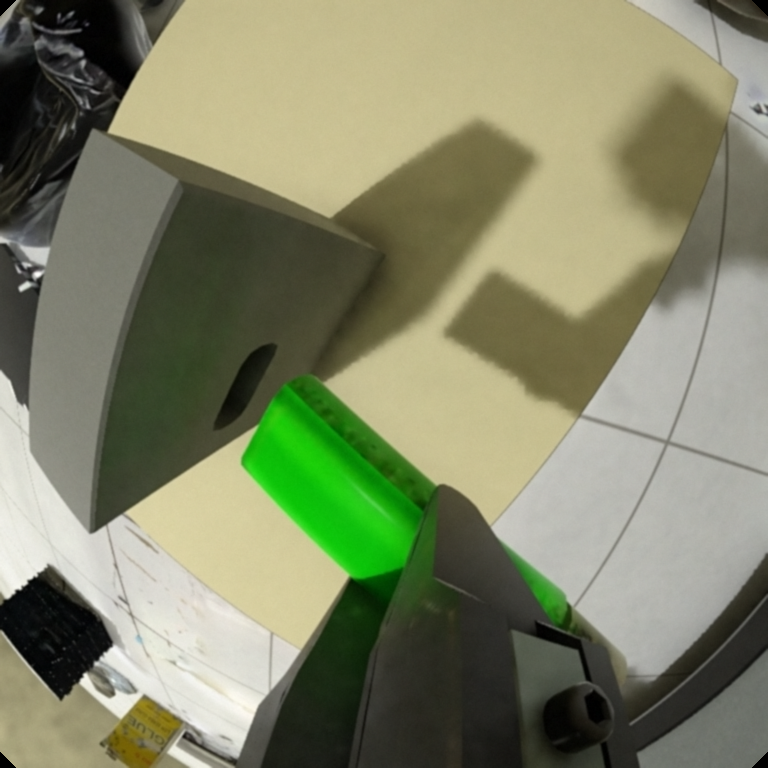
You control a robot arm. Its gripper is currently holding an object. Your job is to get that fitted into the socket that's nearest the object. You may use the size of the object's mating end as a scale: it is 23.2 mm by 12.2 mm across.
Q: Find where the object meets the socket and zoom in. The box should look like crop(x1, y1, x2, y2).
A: crop(100, 250, 450, 600)
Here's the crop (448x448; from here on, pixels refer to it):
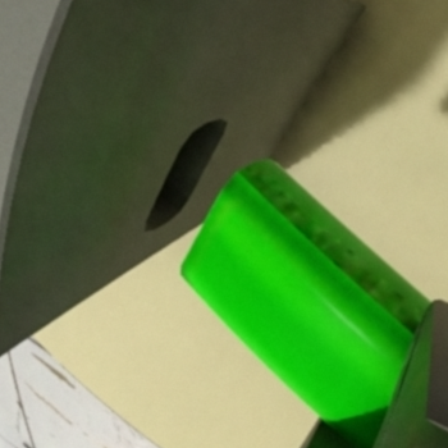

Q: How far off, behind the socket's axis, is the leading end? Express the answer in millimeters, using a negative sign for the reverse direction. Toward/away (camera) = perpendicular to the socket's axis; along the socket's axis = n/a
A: -13.5

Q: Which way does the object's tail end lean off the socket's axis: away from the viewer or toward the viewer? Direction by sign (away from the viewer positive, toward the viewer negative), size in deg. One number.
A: -9

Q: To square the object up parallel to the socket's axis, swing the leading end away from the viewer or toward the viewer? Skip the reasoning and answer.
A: Toward

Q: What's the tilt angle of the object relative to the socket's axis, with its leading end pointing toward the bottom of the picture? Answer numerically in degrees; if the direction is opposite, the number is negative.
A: -6

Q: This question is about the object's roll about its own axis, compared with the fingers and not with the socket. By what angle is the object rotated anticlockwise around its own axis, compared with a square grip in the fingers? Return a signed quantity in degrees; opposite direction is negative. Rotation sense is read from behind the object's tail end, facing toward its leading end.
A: 0

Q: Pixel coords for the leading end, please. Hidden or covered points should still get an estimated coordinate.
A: [226, 220]

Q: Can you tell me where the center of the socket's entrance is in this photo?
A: [184, 176]

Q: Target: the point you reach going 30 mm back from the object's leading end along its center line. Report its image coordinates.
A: [376, 362]

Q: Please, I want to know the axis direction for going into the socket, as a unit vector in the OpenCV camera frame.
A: [-0.80, -0.60, 0.05]

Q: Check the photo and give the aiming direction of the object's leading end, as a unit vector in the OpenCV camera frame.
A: [-0.74, -0.64, 0.22]

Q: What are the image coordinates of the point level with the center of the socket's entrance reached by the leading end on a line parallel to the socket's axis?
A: [159, 163]

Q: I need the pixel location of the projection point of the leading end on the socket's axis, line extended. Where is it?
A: [243, 225]

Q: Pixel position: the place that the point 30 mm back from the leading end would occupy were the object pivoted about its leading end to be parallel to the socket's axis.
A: [387, 342]
